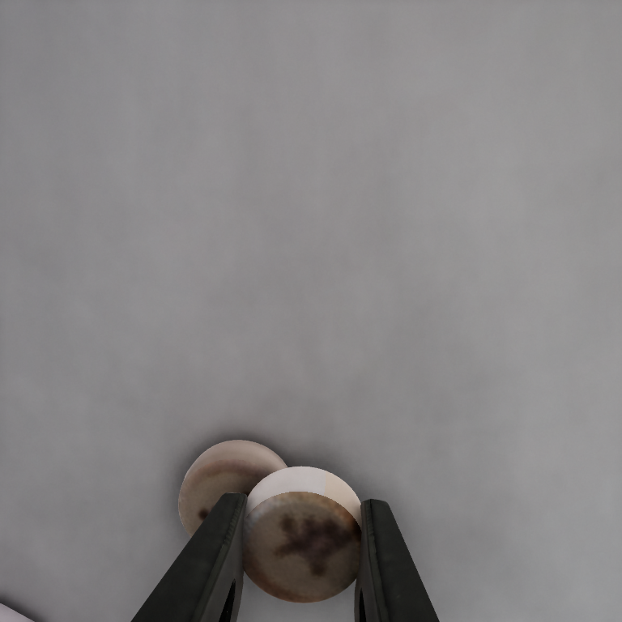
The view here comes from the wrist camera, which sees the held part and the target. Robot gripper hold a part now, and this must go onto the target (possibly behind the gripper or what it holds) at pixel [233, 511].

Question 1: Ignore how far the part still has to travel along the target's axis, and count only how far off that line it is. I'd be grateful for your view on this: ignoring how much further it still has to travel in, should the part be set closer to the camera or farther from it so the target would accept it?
farther
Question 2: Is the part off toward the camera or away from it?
toward
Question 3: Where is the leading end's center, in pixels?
(303, 517)
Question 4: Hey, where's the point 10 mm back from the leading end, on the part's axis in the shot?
(300, 551)
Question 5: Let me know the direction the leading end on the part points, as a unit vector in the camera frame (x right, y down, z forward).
[0.04, -0.20, 0.98]
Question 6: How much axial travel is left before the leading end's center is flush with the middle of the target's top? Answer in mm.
3 mm
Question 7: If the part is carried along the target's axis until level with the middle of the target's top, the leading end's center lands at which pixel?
(304, 509)
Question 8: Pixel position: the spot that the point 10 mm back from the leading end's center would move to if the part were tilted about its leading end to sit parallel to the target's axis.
(301, 550)
